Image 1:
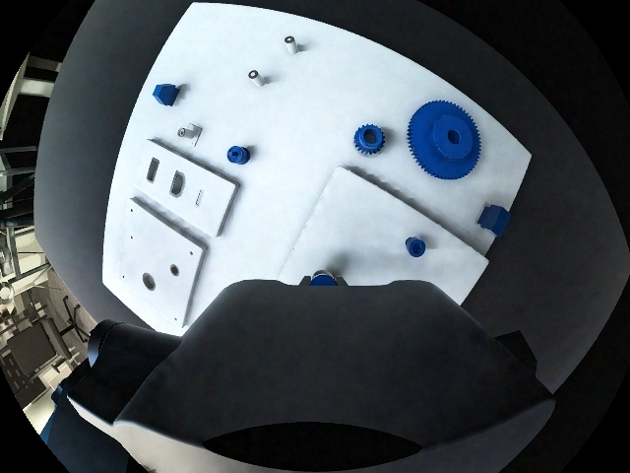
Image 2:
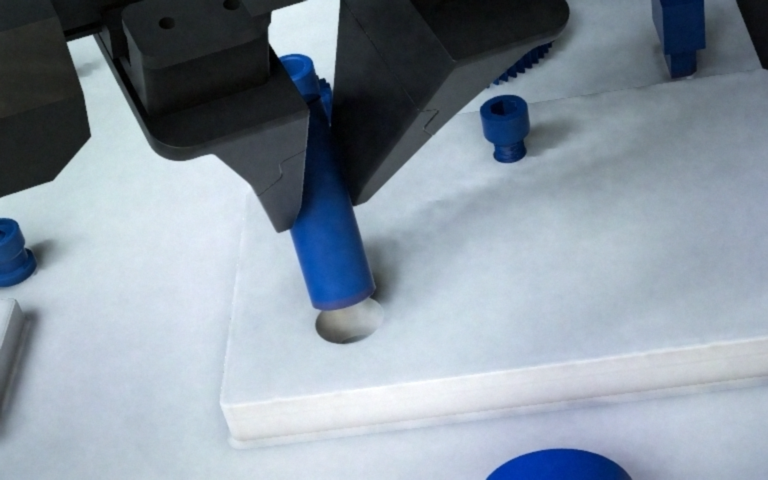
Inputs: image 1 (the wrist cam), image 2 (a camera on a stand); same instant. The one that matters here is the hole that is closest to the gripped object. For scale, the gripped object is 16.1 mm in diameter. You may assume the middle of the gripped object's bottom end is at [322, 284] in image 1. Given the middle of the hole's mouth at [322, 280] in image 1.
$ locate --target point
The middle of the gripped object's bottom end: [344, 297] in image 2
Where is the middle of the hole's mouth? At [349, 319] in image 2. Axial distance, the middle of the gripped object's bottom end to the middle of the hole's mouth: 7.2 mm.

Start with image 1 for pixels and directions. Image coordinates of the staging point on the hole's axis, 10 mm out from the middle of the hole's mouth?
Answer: [321, 285]

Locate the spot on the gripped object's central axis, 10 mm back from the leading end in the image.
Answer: [322, 285]

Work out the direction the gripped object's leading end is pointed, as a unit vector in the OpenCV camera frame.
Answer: [0.02, 0.15, 0.99]

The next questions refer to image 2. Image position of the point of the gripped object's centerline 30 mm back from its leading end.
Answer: [310, 182]

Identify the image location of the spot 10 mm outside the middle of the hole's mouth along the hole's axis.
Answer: [340, 289]

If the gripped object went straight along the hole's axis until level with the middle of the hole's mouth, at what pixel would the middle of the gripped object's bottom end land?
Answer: [350, 319]

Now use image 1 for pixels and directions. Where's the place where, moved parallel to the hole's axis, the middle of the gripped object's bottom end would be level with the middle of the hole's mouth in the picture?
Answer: [322, 280]

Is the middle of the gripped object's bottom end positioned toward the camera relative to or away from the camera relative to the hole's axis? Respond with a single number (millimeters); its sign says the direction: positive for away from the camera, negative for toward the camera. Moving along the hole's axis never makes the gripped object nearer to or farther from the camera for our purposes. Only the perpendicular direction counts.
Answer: 0.2

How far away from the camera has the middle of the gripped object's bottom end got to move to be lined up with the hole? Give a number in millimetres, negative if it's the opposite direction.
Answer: -0.2

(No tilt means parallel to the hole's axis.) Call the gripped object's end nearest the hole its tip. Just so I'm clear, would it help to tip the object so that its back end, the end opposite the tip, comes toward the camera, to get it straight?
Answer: No

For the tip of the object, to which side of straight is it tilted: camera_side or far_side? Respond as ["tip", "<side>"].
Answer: ["tip", "far_side"]

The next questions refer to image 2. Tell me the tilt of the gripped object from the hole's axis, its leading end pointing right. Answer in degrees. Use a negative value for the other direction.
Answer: 1

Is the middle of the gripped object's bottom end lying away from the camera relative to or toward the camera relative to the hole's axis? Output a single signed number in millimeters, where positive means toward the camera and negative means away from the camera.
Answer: 0.2

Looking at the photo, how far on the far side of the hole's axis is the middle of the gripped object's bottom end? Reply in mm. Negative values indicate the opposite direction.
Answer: -0.2
